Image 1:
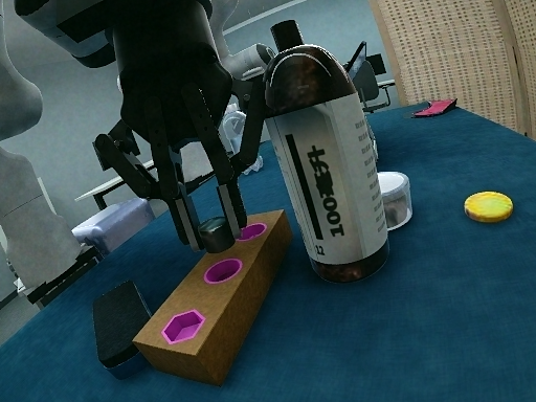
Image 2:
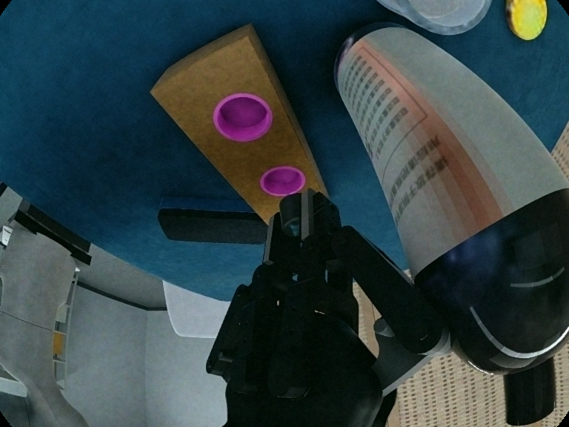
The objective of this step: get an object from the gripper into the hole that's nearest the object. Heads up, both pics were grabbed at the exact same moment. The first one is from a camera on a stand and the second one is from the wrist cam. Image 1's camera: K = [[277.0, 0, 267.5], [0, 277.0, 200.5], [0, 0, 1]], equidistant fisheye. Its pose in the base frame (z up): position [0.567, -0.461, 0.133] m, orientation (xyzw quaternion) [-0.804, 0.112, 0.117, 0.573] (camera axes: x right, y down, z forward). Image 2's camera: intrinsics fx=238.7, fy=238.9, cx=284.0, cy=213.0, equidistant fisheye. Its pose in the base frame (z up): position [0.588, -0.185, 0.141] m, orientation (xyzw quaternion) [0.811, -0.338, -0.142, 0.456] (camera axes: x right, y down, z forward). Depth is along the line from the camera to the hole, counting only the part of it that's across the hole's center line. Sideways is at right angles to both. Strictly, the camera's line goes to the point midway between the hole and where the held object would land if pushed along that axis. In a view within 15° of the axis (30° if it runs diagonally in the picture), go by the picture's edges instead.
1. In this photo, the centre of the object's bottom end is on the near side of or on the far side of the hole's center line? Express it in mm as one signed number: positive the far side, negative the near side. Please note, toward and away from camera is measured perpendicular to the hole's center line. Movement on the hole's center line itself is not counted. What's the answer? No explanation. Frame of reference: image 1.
-4

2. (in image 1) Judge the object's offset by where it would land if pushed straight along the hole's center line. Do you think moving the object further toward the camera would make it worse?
Yes

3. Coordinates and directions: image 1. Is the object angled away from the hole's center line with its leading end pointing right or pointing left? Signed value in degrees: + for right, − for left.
-3
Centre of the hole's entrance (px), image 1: (222, 270)
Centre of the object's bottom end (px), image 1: (220, 245)
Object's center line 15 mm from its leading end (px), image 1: (213, 226)
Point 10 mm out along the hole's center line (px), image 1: (217, 259)
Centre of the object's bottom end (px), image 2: (296, 203)
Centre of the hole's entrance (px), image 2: (282, 182)
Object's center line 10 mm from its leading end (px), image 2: (298, 216)
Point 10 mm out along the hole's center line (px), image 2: (283, 193)
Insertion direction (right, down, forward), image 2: [-0.08, -0.84, 0.54]
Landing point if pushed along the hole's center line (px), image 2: (292, 178)
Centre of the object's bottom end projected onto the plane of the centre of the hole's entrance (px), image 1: (231, 269)
